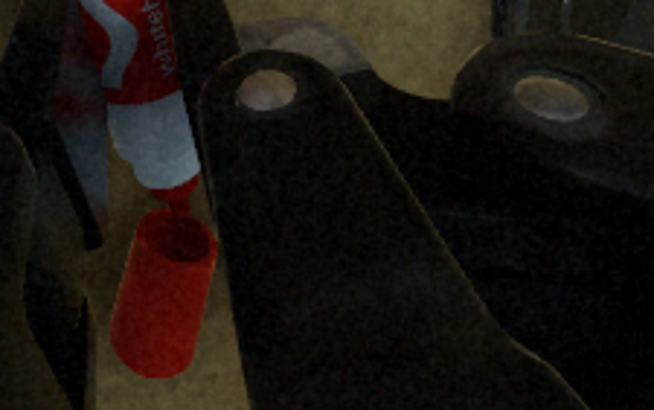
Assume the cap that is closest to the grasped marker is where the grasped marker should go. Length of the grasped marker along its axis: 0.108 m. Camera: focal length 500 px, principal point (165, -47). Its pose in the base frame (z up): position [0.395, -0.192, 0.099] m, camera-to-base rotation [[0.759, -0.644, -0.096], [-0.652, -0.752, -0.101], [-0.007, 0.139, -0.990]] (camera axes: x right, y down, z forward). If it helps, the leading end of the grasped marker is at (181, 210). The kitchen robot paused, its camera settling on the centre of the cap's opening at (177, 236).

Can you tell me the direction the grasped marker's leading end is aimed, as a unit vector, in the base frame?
[-0.46, -0.88, -0.10]
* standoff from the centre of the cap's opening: 10.2 mm
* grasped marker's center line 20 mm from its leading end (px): (155, 113)

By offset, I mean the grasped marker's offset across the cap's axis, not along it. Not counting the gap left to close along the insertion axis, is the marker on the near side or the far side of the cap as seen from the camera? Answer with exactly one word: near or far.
near

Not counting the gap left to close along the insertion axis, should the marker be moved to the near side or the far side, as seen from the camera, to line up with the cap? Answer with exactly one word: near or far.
far
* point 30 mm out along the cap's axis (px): (212, 94)

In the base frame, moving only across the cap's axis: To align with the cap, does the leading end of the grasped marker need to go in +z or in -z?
-z
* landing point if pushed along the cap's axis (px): (168, 260)

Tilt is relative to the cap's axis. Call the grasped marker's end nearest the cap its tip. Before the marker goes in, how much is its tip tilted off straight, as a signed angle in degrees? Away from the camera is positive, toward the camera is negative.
+11°

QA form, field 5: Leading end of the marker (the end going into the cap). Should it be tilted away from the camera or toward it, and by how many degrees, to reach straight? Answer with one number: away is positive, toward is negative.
-11°
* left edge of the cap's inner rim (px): (144, 224)
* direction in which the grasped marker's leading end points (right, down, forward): [0.22, 0.95, 0.23]
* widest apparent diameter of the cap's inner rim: 69 px
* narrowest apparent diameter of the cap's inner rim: 45 px

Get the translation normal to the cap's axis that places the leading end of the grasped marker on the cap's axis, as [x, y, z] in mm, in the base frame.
[1.0, -1.3, -6.9]

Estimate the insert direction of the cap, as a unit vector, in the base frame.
[-0.80, -0.60, 0.00]
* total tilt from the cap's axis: 26°
